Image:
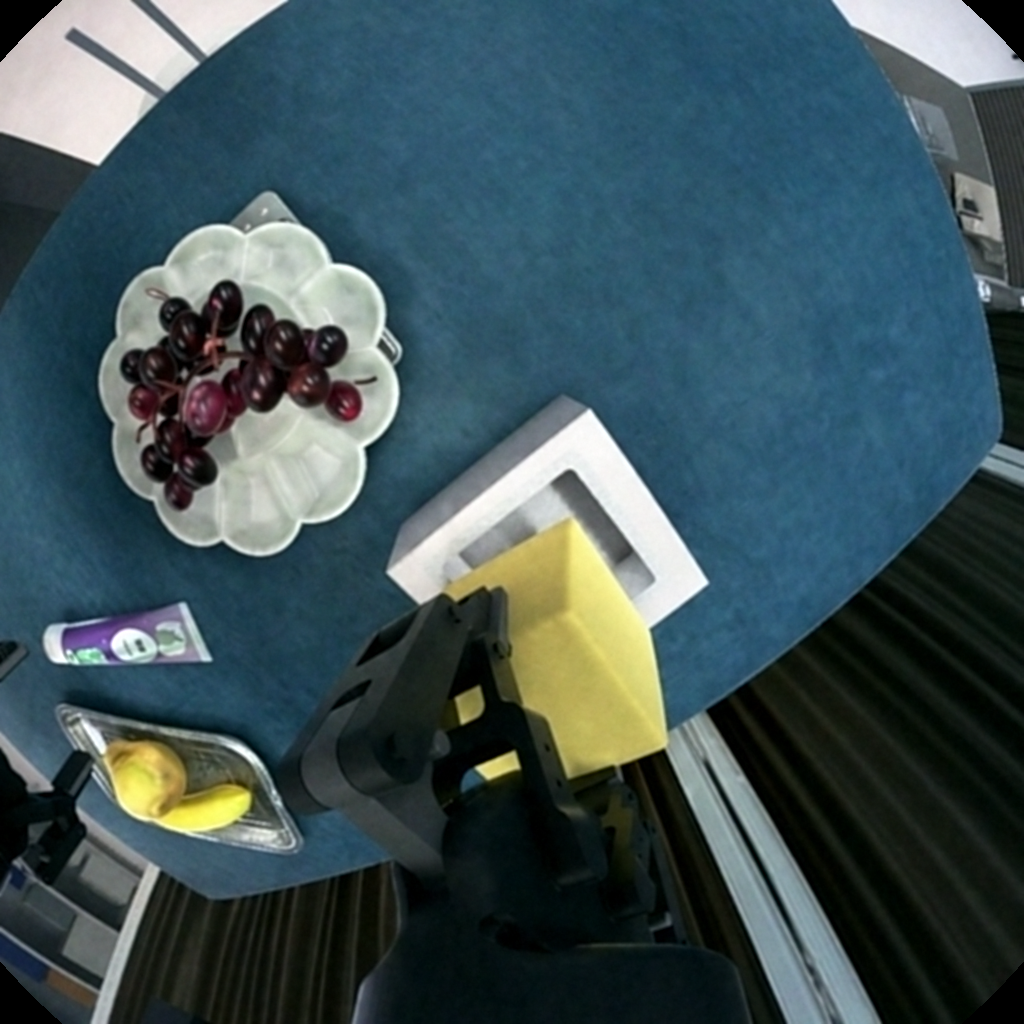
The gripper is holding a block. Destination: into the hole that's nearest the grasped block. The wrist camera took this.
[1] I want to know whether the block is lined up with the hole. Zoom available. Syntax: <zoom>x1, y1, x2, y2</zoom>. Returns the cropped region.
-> <zoom>260, 310, 720, 770</zoom>
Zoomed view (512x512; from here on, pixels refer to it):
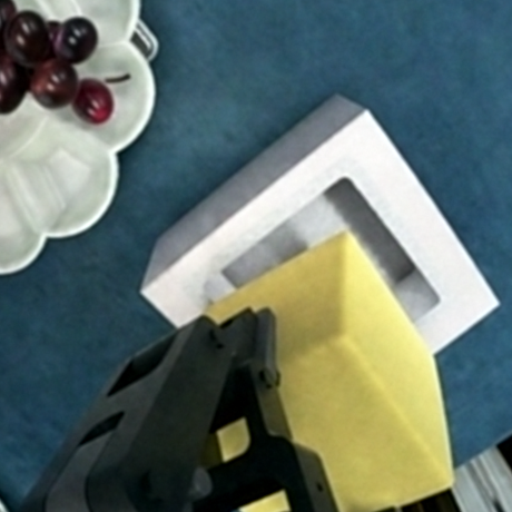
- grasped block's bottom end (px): [319, 335]
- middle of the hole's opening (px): [327, 295]
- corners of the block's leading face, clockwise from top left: [202, 307], [347, 225], [434, 358], [296, 419]
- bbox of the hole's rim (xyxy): [198, 171, 442, 396]
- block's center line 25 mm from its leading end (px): [314, 372]
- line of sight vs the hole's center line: 30°
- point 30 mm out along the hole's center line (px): [341, 333]
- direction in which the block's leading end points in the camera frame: [0.14, -0.37, 0.92]
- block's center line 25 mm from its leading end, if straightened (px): [330, 370]
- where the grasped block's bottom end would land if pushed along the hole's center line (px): [315, 322]
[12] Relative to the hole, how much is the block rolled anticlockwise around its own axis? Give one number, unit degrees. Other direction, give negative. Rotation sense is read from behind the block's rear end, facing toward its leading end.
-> -4
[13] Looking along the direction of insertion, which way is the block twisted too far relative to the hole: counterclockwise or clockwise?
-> clockwise
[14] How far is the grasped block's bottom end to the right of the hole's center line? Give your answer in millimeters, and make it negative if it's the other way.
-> -8
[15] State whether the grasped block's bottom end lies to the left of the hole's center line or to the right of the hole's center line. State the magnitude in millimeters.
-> 8 mm left
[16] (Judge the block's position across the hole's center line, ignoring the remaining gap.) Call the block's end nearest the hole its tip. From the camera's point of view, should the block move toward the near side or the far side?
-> Toward the near side.
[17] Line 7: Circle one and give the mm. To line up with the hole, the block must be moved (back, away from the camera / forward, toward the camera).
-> Forward, toward the camera, 11 mm
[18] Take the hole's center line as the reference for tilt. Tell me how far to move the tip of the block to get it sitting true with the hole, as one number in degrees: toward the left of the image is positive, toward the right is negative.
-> 13°
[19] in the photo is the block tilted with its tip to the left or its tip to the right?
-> right
